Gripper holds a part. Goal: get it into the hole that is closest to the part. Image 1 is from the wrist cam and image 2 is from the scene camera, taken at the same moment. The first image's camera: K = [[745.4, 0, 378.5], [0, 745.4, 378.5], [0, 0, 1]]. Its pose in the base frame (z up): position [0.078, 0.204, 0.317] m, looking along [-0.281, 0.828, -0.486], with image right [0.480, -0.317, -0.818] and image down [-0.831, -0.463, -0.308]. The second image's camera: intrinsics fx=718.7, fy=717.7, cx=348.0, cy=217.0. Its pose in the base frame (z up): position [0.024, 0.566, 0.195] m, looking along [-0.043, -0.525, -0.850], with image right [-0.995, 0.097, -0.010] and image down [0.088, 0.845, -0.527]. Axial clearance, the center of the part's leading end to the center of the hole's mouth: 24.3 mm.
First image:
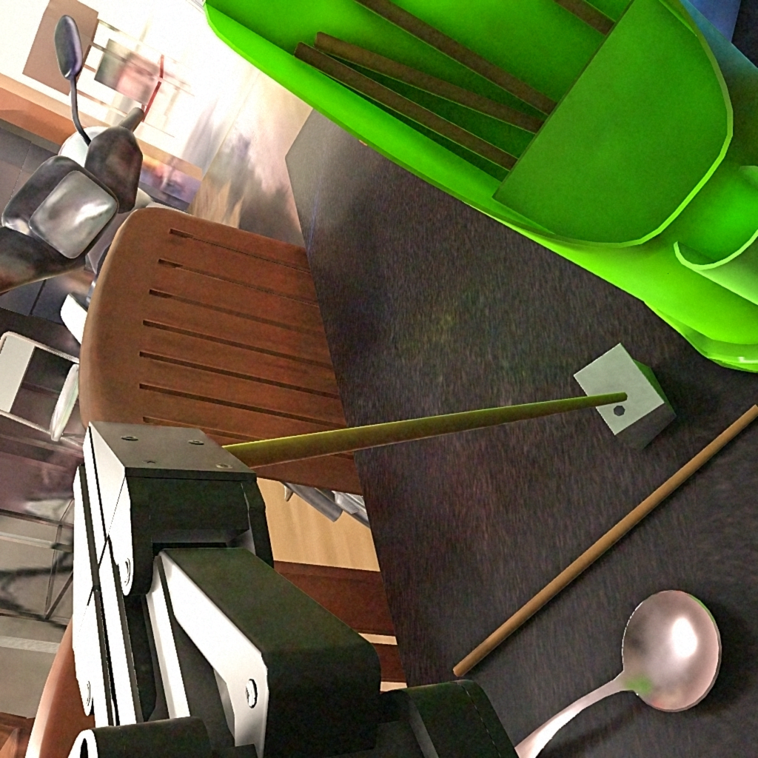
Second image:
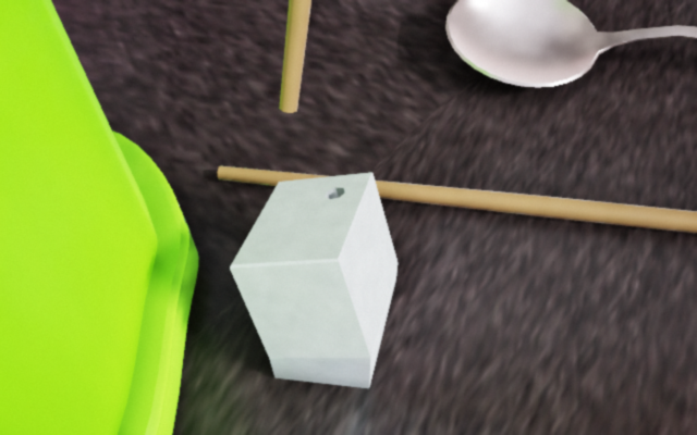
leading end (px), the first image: [623, 396]
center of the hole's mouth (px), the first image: [619, 410]
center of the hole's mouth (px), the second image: [335, 193]
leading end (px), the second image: [288, 109]
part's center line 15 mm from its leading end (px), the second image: [294, 52]
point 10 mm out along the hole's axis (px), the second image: [324, 160]
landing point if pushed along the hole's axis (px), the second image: [315, 189]
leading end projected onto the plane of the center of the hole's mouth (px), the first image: [633, 407]

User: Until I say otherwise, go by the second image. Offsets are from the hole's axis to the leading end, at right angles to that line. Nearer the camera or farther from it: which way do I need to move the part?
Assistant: Nearer the camera.

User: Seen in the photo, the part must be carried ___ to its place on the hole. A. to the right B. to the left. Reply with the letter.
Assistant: A

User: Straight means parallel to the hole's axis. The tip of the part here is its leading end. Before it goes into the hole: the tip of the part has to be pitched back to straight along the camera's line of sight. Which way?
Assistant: Toward the lens

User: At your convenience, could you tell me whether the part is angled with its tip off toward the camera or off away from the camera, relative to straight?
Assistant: Away

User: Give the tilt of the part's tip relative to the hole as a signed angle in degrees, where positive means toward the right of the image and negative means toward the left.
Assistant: -22°

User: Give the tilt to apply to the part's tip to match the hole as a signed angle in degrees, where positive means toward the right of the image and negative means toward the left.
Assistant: +22°

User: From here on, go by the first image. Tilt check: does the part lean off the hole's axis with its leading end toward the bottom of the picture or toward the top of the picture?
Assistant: up
